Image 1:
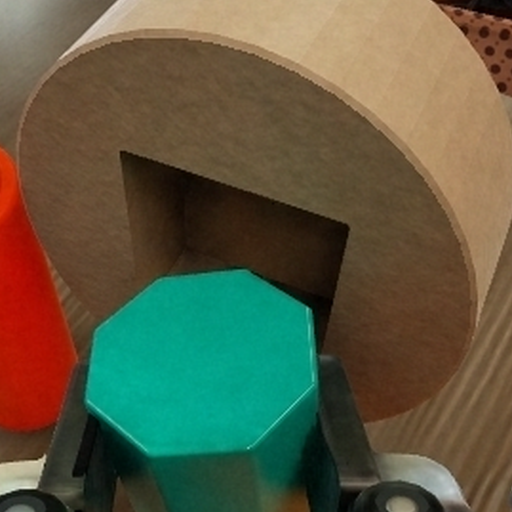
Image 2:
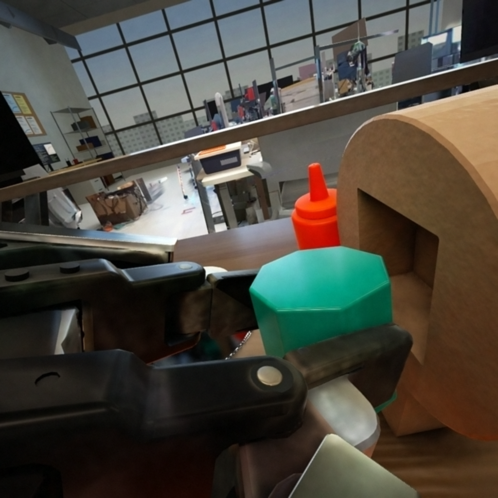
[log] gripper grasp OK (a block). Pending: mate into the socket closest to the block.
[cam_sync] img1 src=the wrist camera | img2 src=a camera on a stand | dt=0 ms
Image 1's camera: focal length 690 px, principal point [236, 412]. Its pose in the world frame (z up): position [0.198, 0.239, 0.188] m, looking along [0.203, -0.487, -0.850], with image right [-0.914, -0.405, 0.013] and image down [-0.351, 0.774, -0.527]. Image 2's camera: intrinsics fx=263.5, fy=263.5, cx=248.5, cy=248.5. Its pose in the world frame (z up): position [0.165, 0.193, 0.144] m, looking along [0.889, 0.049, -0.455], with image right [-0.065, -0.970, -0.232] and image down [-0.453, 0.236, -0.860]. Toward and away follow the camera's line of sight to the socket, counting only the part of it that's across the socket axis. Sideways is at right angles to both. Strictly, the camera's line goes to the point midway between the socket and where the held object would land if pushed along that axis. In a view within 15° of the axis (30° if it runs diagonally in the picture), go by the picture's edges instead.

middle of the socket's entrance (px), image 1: [228, 278]
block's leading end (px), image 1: [215, 345]
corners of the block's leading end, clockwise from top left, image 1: [150, 277], [253, 266], [267, 400], [186, 408]
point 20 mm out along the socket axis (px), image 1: [182, 354]
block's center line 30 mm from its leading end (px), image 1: [220, 475]
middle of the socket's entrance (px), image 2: [387, 268]
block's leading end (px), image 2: [365, 302]
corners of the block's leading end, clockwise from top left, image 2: [338, 244], [386, 256], [392, 361], [349, 335]
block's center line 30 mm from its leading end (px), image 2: [297, 344]
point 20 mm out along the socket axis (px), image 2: [327, 282]
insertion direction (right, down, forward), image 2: [0.97, -0.24, -0.05]
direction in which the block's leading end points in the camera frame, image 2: [0.86, -0.35, 0.38]
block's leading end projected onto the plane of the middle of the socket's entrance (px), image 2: [388, 297]
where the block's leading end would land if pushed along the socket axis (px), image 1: [231, 317]
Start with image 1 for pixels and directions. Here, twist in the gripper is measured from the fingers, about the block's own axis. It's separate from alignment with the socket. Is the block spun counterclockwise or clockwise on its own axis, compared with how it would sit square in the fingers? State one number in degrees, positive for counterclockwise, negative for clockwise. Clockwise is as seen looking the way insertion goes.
7
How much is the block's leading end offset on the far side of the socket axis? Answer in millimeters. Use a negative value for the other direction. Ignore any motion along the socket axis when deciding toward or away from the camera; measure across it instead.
10
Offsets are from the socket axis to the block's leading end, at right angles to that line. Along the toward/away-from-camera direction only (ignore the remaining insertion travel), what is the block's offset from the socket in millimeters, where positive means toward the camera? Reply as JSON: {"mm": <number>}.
{"mm": -10}
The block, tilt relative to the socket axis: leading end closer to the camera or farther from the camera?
farther
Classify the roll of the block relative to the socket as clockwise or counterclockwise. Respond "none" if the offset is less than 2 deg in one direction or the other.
counterclockwise
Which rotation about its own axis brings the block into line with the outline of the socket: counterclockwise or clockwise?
clockwise
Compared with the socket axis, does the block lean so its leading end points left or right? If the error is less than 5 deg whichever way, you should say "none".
left
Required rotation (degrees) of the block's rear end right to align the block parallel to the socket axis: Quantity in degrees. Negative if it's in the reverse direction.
-23
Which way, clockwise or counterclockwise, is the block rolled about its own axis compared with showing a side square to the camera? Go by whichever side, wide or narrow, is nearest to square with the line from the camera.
counterclockwise
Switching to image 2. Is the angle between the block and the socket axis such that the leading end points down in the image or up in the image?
up
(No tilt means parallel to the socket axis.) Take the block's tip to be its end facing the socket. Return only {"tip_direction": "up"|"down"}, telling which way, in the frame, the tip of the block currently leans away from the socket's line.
{"tip_direction": "up"}
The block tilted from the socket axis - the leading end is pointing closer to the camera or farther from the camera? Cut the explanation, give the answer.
farther
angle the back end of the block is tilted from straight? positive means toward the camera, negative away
+23°
